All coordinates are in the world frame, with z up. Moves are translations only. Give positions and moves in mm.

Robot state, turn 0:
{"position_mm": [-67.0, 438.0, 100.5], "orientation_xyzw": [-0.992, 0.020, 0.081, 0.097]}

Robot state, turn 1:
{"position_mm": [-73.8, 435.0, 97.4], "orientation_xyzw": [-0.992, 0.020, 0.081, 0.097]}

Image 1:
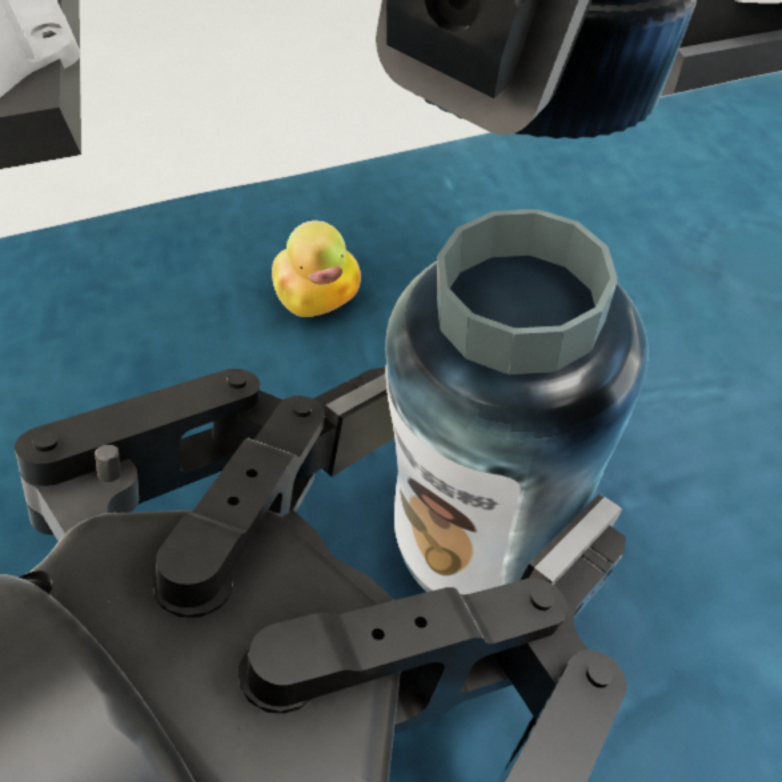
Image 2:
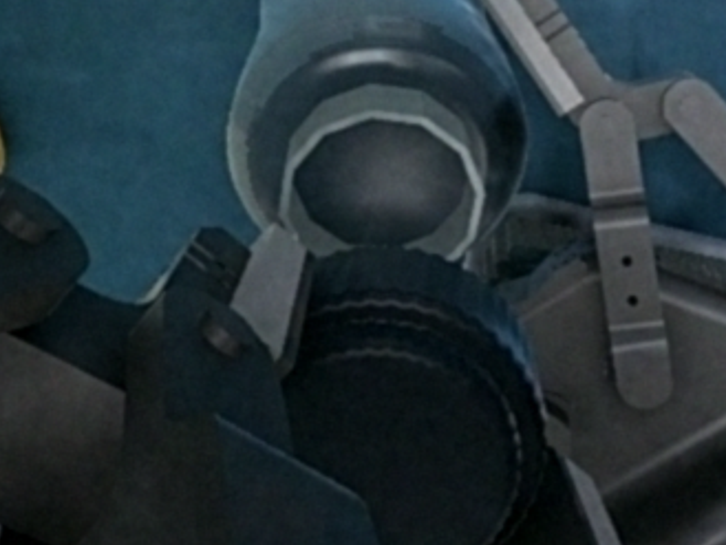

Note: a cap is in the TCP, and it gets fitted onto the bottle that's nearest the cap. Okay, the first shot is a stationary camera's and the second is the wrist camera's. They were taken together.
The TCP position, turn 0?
[-67.0, 438.0, 100.5]

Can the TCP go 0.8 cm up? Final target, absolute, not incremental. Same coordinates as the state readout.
[-73.8, 435.0, 105.4]

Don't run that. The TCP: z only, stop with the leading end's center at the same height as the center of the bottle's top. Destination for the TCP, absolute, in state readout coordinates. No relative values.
[-73.8, 435.0, 56.5]
